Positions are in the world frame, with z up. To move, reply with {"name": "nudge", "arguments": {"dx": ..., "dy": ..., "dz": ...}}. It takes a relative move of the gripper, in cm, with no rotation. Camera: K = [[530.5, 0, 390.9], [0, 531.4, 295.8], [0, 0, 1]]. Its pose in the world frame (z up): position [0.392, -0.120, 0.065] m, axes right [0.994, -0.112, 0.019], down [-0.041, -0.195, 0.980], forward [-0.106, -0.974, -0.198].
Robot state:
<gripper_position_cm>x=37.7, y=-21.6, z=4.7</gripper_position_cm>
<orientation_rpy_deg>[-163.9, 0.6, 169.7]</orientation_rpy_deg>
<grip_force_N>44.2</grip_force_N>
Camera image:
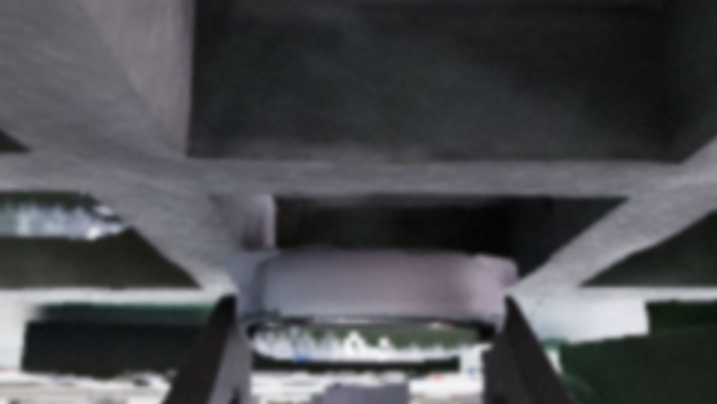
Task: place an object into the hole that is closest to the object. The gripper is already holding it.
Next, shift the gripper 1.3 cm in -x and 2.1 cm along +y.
{"name": "nudge", "arguments": {"dx": -1.3, "dy": 2.1, "dz": 0.0}}
